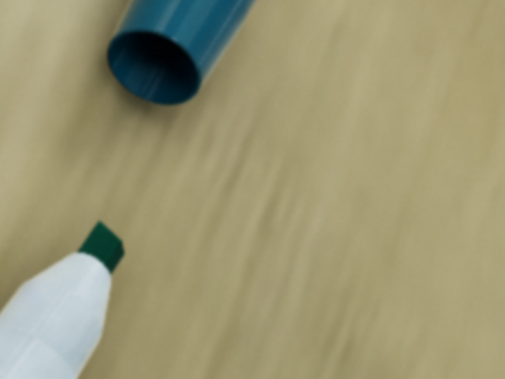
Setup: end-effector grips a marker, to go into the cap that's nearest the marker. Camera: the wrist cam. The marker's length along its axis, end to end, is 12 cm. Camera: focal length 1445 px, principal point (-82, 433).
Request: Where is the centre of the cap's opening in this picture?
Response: (153, 68)
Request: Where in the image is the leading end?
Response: (110, 228)
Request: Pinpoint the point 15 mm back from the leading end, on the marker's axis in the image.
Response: (54, 310)
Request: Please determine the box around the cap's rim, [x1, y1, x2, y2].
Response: [109, 31, 198, 103]
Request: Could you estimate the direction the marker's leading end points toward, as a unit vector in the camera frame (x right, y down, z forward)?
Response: [0.52, -0.74, 0.42]
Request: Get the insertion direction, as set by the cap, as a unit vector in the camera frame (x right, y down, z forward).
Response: [0.46, -0.80, 0.40]
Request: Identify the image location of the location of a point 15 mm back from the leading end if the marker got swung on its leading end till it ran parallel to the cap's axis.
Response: (61, 317)
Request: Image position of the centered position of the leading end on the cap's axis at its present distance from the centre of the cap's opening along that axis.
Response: (76, 204)
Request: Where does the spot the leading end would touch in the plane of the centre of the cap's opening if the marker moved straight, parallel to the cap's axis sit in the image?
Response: (185, 91)
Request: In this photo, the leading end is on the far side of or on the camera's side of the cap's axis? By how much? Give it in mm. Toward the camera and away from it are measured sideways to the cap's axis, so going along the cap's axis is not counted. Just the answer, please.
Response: 1.0 mm to the far side
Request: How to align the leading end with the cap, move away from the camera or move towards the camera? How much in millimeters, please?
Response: 1.0 mm towards
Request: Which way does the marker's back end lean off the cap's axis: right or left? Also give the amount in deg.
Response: 4.7 degrees left
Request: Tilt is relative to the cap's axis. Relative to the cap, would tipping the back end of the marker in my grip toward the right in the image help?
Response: Yes
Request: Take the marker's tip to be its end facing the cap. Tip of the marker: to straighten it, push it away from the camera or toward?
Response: Toward
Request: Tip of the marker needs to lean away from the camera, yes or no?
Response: No
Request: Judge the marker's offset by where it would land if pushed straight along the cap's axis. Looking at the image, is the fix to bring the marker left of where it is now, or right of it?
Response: The fix is to bring it left.
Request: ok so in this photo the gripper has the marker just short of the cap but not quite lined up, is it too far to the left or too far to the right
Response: too far to the right
